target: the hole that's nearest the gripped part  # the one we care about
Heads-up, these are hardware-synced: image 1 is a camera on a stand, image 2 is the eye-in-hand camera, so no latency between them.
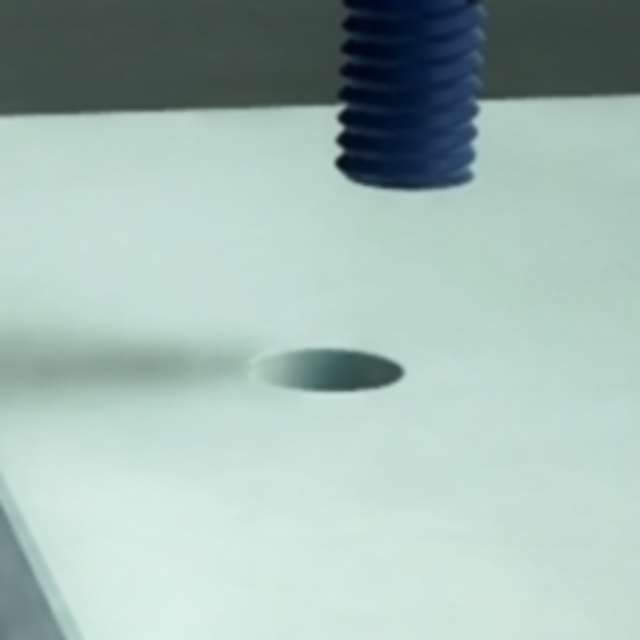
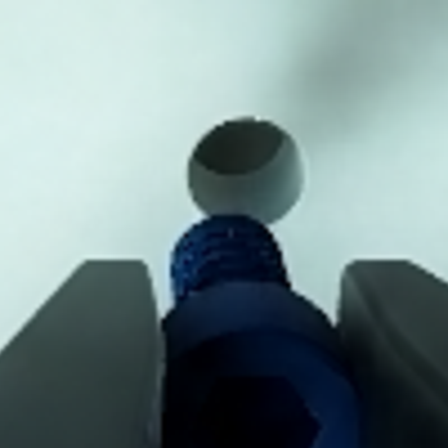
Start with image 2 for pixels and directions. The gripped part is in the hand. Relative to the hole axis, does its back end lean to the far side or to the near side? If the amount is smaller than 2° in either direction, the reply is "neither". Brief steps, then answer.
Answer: If it were straight, the gripped part would be seen about 21° from end-on
It's seen about 20° from end-on
Its back end leans 21 - 20 = 1° to the near side, so its leading end points to the far side
=> neither
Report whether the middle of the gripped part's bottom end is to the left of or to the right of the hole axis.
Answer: left
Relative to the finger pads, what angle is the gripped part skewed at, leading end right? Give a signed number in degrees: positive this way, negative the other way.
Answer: 3
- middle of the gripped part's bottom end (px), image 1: (403, 174)
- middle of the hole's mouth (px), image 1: (325, 368)
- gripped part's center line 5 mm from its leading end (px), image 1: (409, 86)
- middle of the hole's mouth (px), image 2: (246, 174)
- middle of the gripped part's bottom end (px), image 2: (226, 263)
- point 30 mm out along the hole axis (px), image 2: (284, 320)
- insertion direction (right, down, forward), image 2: [0.03, -0.25, 0.97]
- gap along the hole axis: 11.5 mm
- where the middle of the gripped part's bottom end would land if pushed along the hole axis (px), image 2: (216, 212)
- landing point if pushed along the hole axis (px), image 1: (391, 368)
